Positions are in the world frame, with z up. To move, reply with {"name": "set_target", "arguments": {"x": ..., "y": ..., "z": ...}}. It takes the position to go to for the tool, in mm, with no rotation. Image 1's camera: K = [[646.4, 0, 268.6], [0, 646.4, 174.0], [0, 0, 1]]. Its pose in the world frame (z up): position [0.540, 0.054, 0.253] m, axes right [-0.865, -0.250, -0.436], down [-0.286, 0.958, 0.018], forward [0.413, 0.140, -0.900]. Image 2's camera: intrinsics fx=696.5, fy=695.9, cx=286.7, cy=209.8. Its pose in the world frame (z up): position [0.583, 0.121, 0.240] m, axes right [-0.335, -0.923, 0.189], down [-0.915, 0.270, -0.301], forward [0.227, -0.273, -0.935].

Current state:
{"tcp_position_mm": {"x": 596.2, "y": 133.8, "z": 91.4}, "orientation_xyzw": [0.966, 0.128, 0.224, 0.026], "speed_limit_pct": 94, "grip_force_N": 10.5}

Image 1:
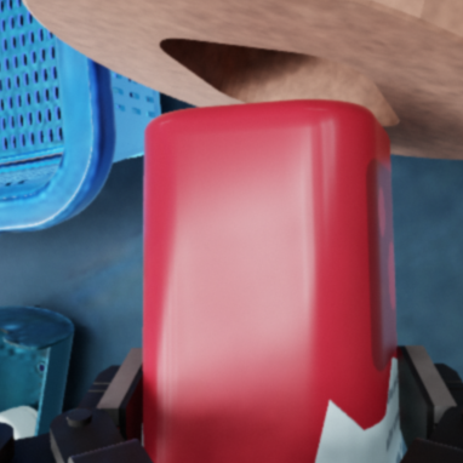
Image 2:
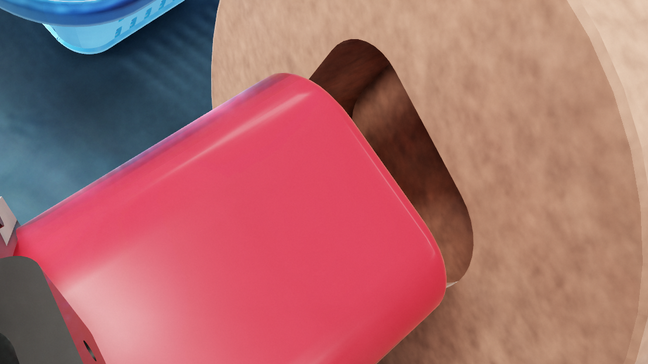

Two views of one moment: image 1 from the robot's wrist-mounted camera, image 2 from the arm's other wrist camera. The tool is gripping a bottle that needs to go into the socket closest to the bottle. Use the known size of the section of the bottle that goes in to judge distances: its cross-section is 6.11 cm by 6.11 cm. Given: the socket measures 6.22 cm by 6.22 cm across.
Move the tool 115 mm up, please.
{"name": "set_target", "arguments": {"x": 596.2, "y": 133.8, "z": 206.4}}
